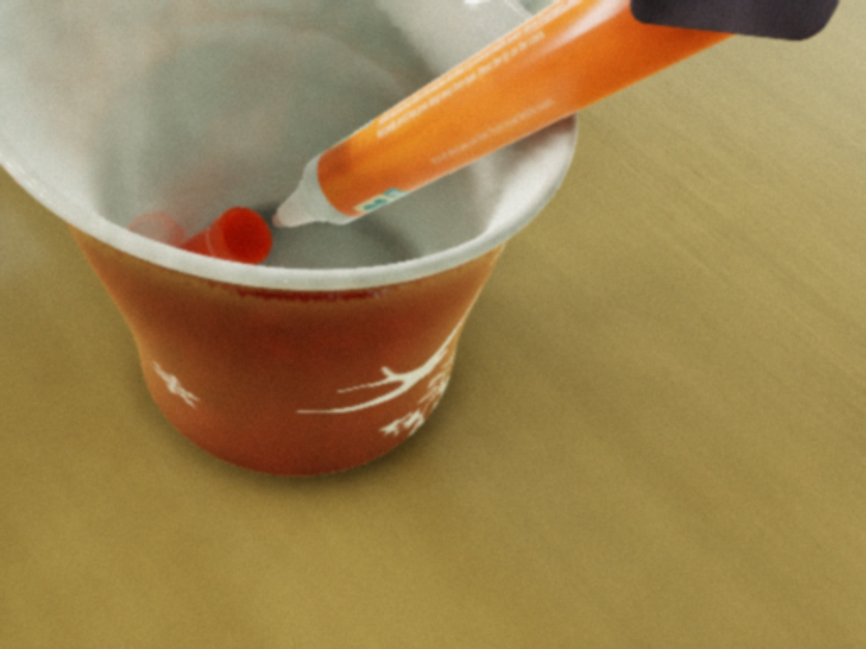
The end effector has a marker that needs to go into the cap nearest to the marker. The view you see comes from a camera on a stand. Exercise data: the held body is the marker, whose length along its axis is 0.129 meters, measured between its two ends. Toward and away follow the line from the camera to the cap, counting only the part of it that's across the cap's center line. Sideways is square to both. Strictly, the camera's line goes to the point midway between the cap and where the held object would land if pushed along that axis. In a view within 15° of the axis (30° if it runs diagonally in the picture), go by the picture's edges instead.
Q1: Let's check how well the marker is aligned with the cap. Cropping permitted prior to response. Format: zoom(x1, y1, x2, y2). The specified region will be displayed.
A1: zoom(210, 100, 400, 290)
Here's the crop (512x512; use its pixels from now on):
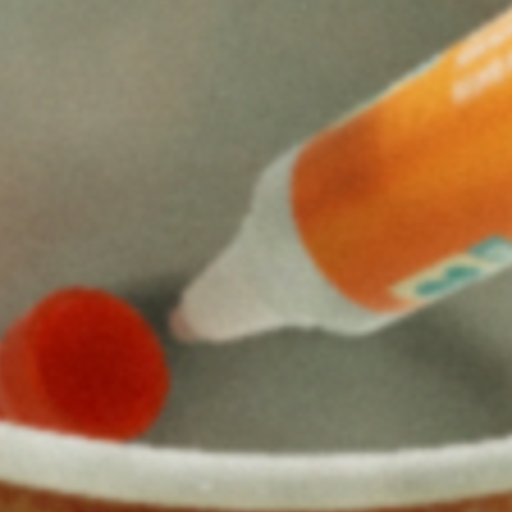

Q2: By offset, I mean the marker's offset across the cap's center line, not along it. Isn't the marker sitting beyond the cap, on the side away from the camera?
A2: Yes

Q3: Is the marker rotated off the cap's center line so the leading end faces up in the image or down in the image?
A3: Down

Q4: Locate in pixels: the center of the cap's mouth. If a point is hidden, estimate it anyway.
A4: (98, 364)

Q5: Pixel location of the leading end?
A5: (181, 327)

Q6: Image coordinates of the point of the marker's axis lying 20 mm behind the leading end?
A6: (299, 261)

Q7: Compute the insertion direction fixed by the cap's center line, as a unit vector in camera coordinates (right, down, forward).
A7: [-0.76, 0.14, 0.64]

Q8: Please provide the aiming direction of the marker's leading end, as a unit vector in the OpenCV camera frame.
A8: [-0.73, 0.17, 0.66]

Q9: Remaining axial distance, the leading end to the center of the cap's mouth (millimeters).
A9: 2.1 mm

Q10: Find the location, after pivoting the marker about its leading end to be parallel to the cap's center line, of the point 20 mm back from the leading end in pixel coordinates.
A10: (307, 269)

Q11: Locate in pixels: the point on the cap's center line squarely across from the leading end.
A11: (110, 359)

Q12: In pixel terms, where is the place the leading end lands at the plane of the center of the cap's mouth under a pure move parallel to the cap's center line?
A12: (169, 332)
